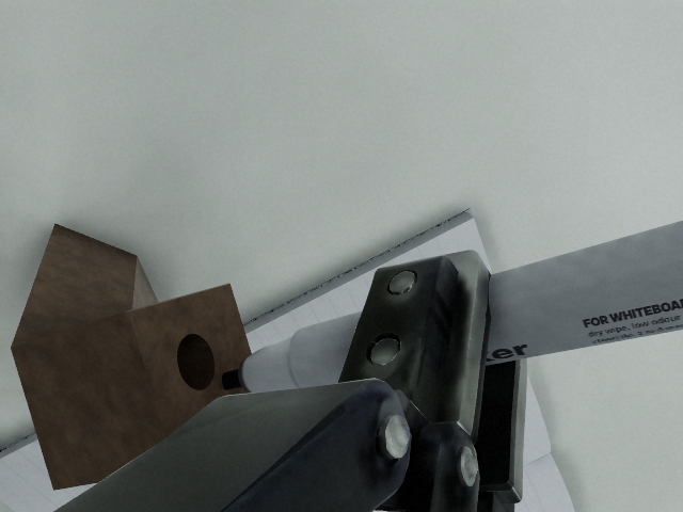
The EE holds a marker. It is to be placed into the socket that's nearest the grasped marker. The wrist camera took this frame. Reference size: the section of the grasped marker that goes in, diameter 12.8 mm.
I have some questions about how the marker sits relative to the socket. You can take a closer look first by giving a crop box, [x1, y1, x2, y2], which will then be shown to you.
[100, 240, 370, 510]
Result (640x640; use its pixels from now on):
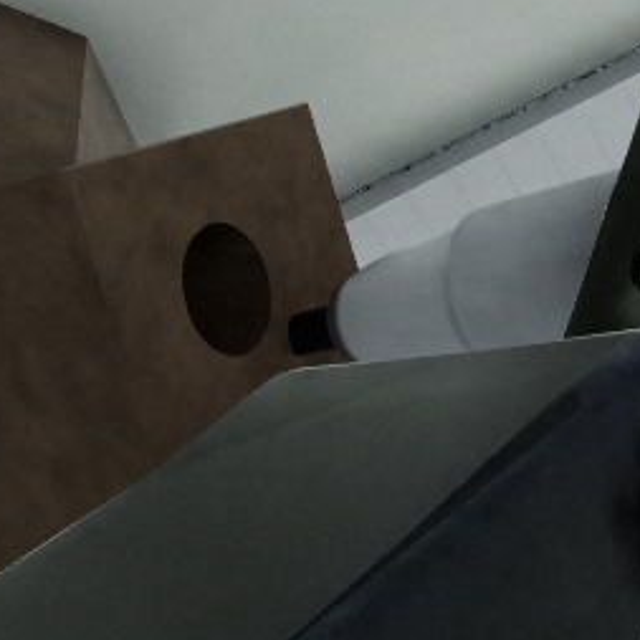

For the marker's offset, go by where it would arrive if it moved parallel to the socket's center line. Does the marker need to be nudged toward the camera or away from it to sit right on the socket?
Toward it

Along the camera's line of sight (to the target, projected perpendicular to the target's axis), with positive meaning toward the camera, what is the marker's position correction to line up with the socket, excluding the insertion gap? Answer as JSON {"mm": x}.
{"mm": 8}
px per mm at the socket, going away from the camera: 6.3
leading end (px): (292, 336)
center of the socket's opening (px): (228, 288)
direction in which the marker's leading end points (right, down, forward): [-0.84, 0.28, 0.48]
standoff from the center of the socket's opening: 1 mm
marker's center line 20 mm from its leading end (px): (439, 302)

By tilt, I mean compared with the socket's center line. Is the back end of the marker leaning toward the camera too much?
Yes

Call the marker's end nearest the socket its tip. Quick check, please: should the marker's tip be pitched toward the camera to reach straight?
Yes
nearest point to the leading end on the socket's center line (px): (235, 286)
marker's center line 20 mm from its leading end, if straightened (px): (451, 298)
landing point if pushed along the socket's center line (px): (284, 338)
